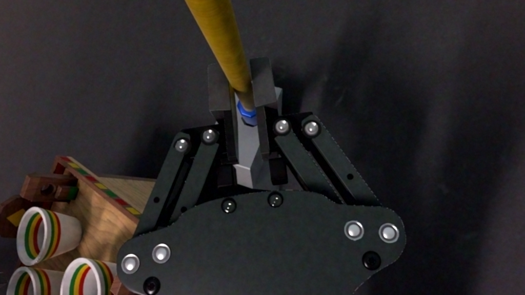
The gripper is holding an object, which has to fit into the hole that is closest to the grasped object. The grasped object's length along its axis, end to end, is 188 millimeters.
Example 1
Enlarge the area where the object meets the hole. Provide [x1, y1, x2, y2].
[180, 40, 330, 190]
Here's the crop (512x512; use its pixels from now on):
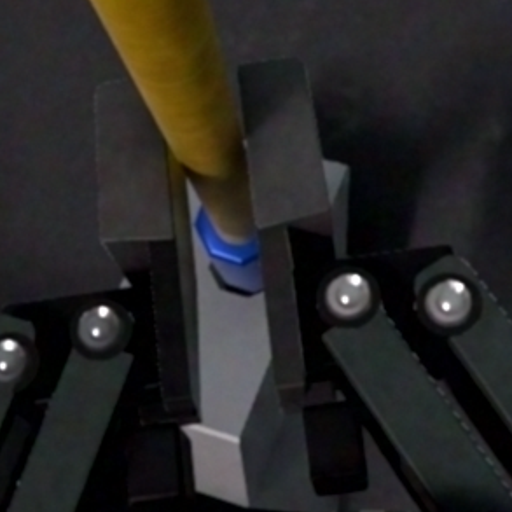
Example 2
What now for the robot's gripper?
Swing the object's back end 2.4 deg to the right and 25.3 deg away from the viewer, pivoting on its leading end. Shift the object 1 mm to the left and 8 mm away from the viewer. Then guide it straight in.
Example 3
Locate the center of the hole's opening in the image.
[246, 264]
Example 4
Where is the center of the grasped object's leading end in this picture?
[252, 254]
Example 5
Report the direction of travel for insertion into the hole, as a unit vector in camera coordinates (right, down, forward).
[0.03, 0.46, 0.89]
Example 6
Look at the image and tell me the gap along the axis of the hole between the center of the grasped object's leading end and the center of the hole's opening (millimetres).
16
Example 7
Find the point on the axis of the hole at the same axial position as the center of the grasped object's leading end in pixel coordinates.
[242, 222]
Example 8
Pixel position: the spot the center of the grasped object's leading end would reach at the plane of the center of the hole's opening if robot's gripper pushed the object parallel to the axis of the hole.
[256, 296]
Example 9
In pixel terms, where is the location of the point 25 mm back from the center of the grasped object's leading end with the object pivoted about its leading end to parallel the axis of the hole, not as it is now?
[245, 177]
